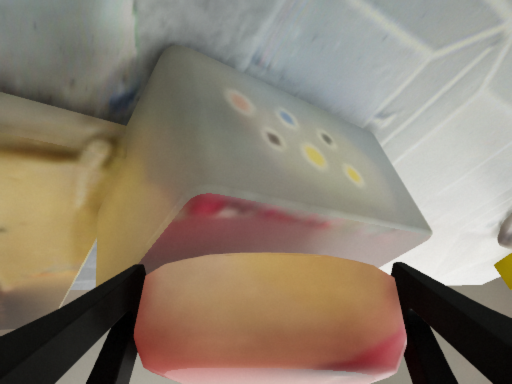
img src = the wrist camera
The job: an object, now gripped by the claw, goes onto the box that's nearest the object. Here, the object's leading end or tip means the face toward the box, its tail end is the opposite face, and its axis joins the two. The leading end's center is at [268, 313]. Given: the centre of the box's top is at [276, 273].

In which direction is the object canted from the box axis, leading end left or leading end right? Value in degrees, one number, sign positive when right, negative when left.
+15
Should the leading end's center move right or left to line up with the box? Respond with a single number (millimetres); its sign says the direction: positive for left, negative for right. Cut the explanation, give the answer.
-8.8
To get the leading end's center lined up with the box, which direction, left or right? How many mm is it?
right, 8.8 mm
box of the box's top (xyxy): [90, 184, 440, 317]
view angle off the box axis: 71 deg
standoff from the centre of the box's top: 17.2 mm
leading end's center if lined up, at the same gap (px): [287, 309]
